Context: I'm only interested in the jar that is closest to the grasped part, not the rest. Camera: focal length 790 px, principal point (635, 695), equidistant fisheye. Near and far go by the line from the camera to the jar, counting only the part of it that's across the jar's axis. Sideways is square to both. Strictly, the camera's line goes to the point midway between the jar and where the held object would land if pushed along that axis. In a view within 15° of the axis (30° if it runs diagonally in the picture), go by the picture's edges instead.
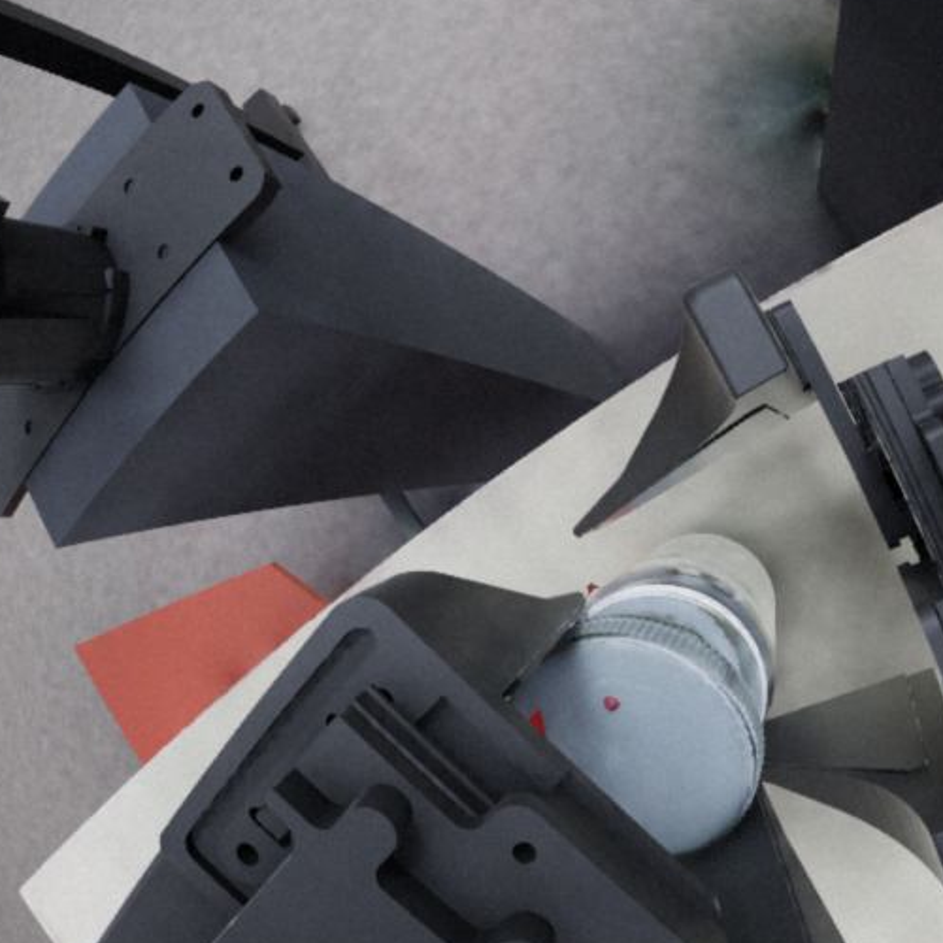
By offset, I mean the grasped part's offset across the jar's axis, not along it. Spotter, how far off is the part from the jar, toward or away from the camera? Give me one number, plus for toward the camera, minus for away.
-6 mm
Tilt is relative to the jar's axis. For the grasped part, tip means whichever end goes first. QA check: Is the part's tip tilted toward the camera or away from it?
The tip is tilted 12° toward the camera.
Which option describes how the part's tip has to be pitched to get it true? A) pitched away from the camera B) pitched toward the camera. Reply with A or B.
A
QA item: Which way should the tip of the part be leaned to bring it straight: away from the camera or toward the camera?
The tip should be leaned 12° away from the camera.
